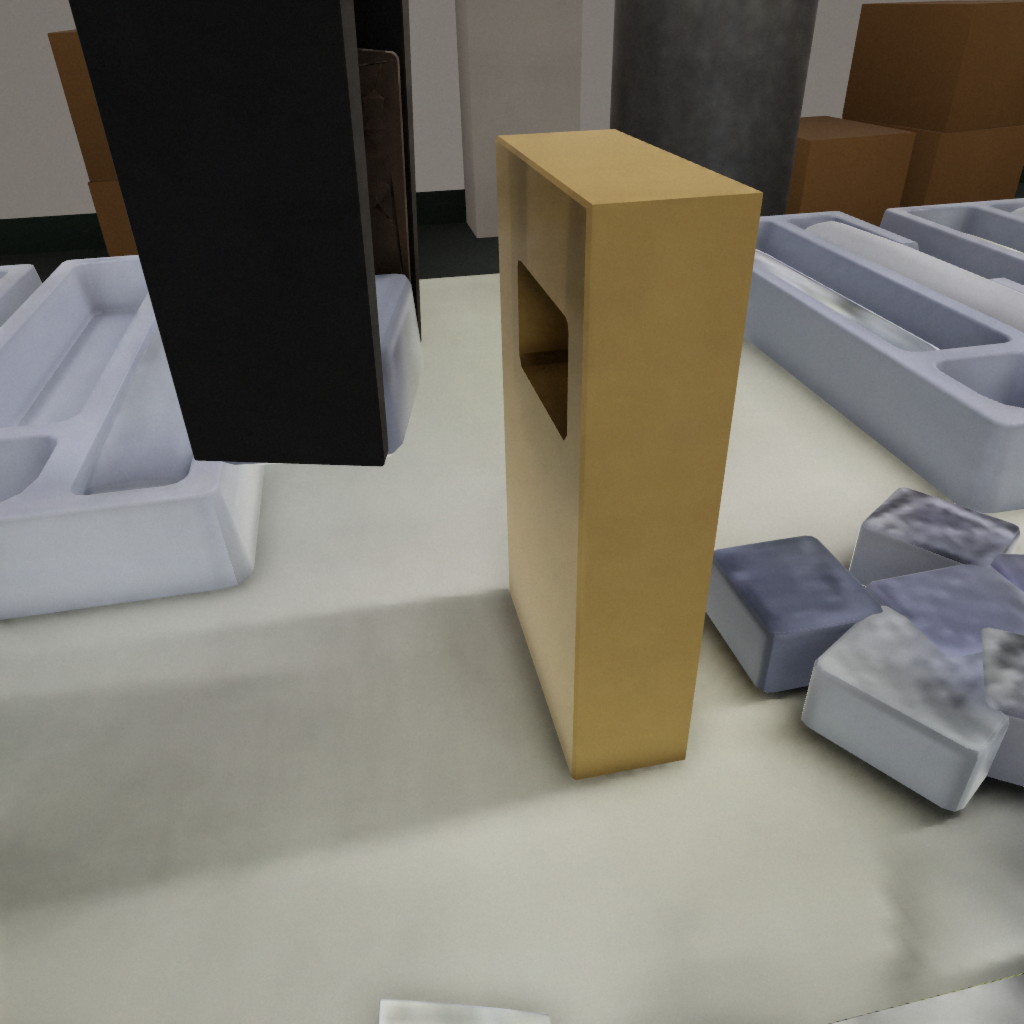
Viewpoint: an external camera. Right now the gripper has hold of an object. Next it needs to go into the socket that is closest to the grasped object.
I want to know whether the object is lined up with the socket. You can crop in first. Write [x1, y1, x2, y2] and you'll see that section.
[320, 150, 630, 460]
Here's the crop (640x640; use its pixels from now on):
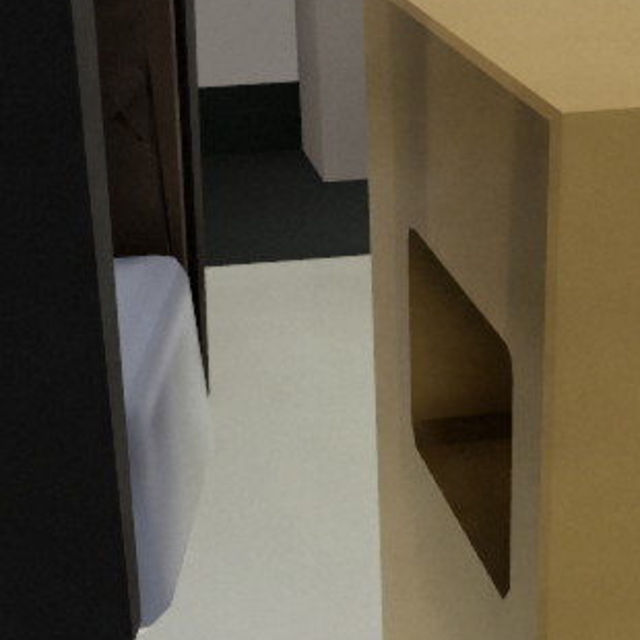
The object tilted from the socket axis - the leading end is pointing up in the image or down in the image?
down
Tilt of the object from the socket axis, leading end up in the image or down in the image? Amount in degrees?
1.7° down
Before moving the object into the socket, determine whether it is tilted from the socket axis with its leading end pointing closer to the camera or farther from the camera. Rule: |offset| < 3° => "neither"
closer
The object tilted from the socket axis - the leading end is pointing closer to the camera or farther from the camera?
closer
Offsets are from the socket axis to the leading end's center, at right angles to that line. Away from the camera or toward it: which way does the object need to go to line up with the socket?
away
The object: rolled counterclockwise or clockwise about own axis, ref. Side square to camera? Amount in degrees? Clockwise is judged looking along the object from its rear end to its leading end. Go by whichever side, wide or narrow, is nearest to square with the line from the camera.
23.8° clockwise
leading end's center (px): (180, 431)
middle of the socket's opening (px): (455, 402)
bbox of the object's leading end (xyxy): [126, 248, 220, 638]
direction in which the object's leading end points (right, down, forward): [1.00, -0.05, -0.07]
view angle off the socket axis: 77.5°
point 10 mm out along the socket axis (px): (330, 415)
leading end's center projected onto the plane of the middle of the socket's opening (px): (467, 403)
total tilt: 14.1°
